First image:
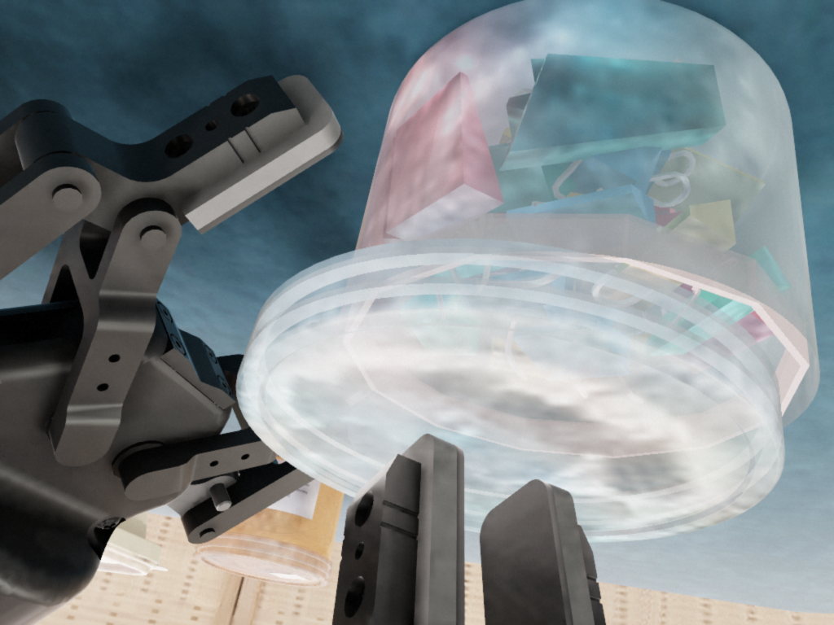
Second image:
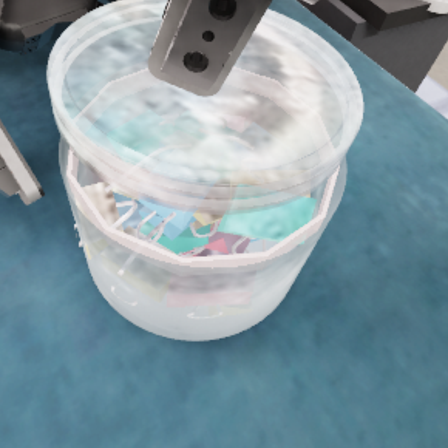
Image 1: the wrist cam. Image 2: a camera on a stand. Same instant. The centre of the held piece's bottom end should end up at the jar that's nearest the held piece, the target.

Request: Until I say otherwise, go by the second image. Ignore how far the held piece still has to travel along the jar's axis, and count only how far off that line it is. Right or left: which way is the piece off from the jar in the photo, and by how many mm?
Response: Left, 1.7 mm
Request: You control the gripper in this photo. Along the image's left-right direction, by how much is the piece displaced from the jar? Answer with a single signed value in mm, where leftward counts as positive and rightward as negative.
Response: +1.7 mm
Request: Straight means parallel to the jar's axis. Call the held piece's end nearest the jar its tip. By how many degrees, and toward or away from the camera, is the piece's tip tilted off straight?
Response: 2.3 degrees, toward the camera.
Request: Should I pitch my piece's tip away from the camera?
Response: Yes.
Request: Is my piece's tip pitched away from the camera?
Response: No.
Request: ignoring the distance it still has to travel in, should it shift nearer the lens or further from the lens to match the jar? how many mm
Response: nearer the lens, 13.3 mm
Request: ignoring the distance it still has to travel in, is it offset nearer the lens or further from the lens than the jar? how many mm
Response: further from the lens, 13.3 mm
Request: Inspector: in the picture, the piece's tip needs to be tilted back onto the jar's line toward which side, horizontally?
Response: Right
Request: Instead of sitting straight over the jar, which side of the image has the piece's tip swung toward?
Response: Left
